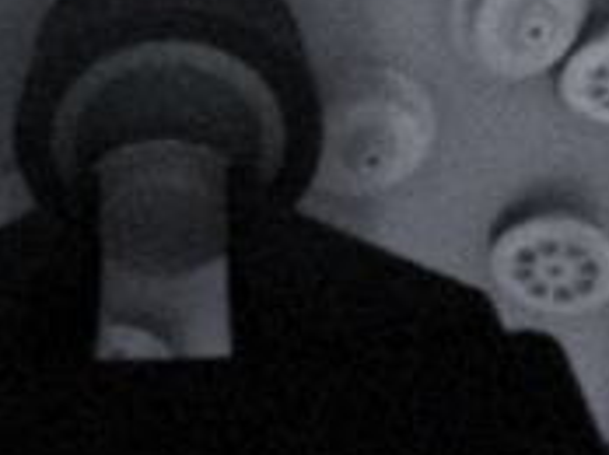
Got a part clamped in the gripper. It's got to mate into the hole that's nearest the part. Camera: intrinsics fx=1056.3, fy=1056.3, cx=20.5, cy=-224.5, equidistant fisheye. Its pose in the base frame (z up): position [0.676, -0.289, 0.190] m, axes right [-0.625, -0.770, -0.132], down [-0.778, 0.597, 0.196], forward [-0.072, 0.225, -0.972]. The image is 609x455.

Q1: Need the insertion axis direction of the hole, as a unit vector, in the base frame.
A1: [0.00, 0.00, -1.00]
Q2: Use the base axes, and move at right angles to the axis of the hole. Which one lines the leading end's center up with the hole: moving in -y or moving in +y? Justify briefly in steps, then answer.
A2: Move right ≈ 0.4 mm, along [-0.60, -0.80, 0.00]
Move away from the camera ≈ -6.9 mm, along [-0.80, 0.60, 0.00]
y: 0.4 × -0.8 + -6.9 × 0.6 = -4.5 mm
So: -y
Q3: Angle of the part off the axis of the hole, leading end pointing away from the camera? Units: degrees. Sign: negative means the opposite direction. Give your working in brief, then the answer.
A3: Leading end at [164, 202]
10 mm back along its center line: [163, 244]
If it were straight, that would be at [163, 238]
The difference has a component of 6.7 px away from the camera
At about 5.07 px/mm, that's 6.7 / 5.07 = 1.3 mm
Its tail end leans asin(1.3 / 10) = 7° that way, so its leading end points toward the camera
So: -7
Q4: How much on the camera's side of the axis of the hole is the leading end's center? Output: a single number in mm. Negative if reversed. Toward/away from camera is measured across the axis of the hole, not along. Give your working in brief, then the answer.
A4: Leading end at [164, 202], hole at [168, 145]
Gap along the axis ≈ 7.0 mm
Pushed straight in, it lands at [164, 179]
Its miss has a component of 34.2 px away from the camera
Scale that way ≈ 4.99 px/mm
Offset = 34.2 / 4.99 = 6.9 mm
So: -6.9
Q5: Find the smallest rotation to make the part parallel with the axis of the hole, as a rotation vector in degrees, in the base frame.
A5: [4, 6, 0]
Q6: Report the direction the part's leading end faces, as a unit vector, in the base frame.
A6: [0.11, -0.08, -0.99]
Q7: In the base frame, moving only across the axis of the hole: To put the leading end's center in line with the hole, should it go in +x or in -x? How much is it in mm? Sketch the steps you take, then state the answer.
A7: Move right ≈ 0.4 mm, along [-0.60, -0.80, 0.00]
Move away from the camera ≈ -6.9 mm, along [-0.80, 0.60, 0.00]
x: 0.4 × -0.6 + -6.9 × -0.8 = 5.3 mm
So: 5.3 mm +x
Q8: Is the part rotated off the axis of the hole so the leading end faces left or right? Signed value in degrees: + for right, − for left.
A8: 0
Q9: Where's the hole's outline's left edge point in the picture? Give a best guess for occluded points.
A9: [74, 144]
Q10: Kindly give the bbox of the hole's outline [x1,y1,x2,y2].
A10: [74, 62, 261, 220]
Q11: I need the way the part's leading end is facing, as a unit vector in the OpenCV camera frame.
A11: [0.12, -0.32, 0.94]
